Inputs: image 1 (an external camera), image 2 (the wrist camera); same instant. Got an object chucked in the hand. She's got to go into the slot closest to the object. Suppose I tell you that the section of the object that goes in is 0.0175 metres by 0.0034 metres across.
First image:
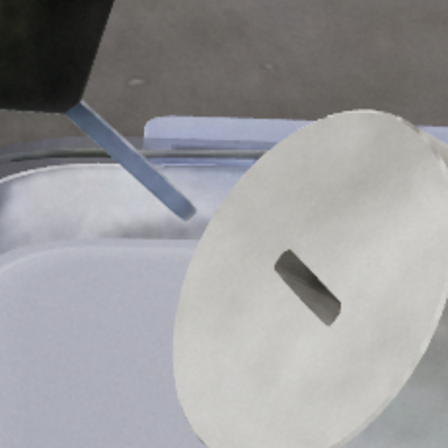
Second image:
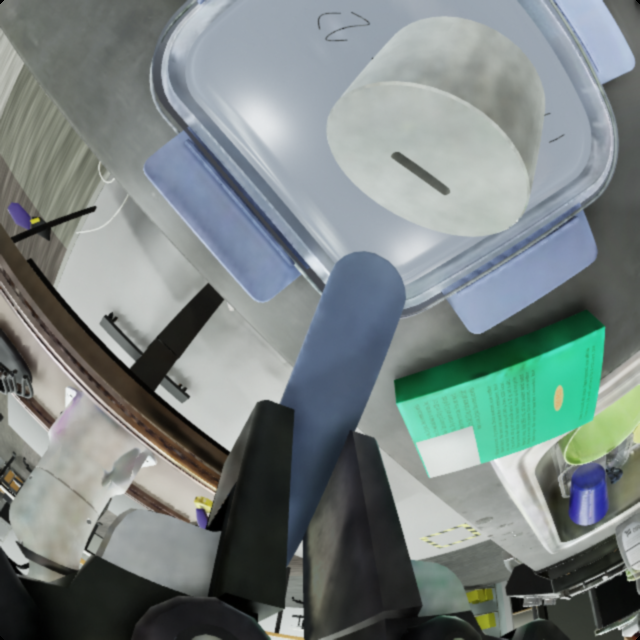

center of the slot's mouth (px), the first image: [307, 287]
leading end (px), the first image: [181, 204]
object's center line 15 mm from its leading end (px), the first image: [119, 152]
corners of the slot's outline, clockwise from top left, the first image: [287, 245], [345, 306], [328, 329], [271, 268]
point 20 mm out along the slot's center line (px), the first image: [211, 237]
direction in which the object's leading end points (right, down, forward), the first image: [0.53, 0.45, 0.72]
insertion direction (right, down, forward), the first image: [0.67, 0.34, 0.66]
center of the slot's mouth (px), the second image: [421, 173]
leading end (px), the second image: [379, 257]
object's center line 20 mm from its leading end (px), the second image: [348, 340]
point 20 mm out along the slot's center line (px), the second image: [391, 233]
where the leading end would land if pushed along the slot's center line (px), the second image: [423, 169]
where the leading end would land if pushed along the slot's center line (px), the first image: [314, 274]
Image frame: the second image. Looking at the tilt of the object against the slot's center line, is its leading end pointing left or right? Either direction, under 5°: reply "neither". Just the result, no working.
left
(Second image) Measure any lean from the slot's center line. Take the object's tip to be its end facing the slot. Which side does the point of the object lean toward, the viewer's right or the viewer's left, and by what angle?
The viewer's left, 6.1°
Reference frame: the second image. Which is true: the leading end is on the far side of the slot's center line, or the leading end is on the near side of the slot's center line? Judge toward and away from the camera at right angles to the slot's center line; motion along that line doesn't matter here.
near side
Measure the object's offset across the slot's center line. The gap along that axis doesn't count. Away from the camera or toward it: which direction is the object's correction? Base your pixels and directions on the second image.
Away from the camera.
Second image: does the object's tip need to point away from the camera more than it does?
no
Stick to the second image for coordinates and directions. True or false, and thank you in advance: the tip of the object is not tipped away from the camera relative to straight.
False
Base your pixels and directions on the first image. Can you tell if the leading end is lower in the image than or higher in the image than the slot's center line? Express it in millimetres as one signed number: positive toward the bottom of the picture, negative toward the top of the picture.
-2
